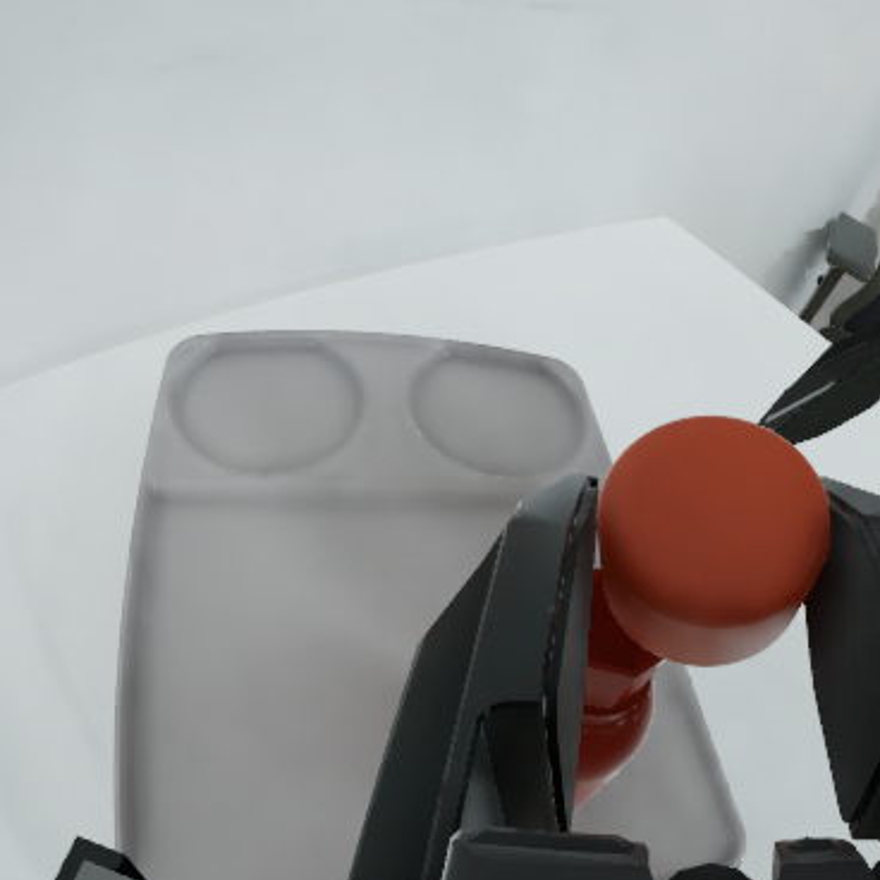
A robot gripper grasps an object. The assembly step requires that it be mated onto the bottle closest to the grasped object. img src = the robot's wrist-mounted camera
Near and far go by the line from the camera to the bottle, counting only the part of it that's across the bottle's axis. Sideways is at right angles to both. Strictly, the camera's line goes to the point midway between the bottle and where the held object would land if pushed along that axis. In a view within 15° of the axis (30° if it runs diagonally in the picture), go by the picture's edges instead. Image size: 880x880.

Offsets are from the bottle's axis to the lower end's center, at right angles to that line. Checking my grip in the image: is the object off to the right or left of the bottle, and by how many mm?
Right, 7.1 mm
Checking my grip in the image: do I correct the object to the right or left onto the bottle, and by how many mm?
Left, 7.1 mm
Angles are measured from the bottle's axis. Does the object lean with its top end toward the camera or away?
toward
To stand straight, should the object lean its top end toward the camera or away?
away
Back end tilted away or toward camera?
toward
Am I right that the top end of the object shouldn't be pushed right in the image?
No
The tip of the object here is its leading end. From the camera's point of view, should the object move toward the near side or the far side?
Toward the far side.
